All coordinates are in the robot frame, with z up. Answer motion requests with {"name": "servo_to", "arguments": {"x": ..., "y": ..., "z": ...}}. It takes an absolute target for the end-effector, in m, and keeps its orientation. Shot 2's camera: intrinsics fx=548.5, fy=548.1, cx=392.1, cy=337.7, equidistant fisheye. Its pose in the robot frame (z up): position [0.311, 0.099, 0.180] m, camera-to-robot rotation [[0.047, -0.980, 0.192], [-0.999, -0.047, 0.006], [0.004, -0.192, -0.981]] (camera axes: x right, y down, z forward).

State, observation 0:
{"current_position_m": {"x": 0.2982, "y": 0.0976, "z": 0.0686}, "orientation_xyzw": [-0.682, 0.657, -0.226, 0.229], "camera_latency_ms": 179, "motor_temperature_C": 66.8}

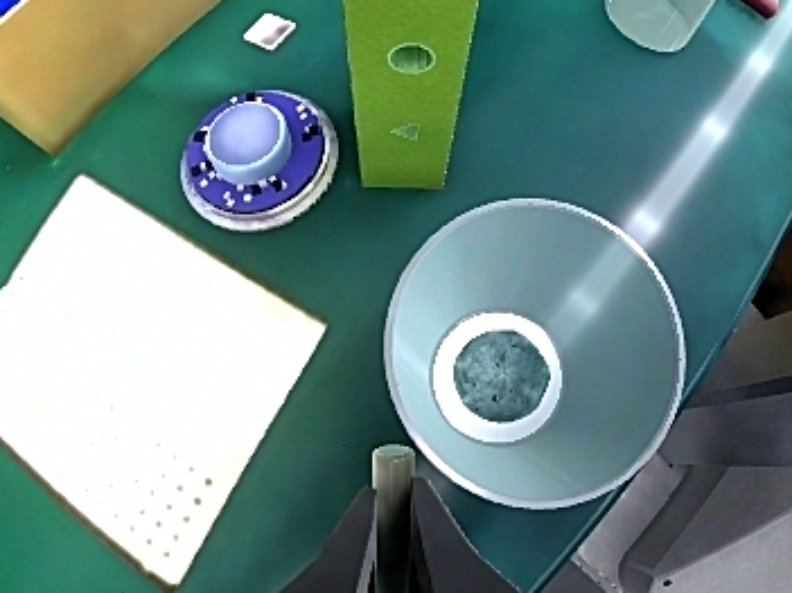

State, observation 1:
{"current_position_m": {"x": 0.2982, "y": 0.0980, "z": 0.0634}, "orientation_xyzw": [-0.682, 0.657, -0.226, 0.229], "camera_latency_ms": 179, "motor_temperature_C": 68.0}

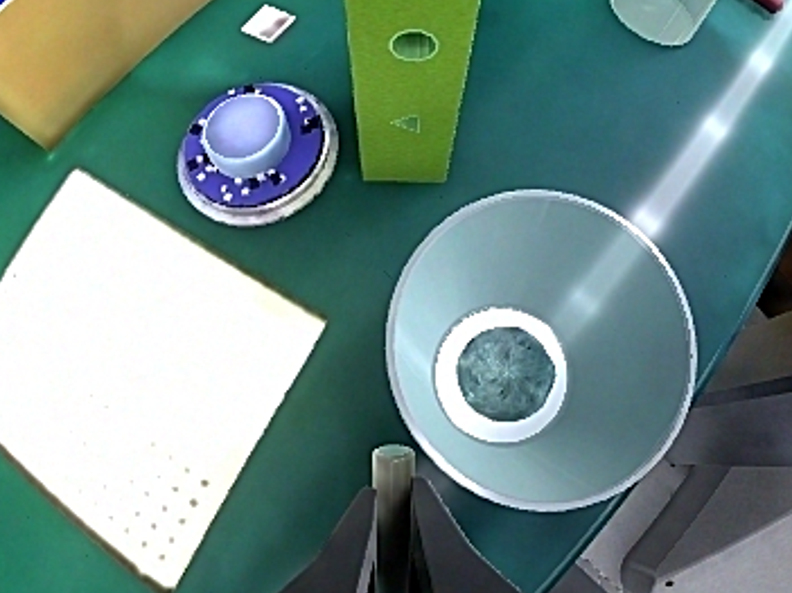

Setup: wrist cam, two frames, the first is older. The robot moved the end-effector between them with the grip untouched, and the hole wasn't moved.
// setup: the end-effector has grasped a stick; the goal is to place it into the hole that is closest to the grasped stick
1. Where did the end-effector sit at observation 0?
{"x": 0.2982, "y": 0.0976, "z": 0.0686}

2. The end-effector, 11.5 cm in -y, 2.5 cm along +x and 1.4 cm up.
{"name": "servo_to", "arguments": {"x": 0.3232, "y": -0.0170, "z": 0.0774}}

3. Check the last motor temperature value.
68.0 C
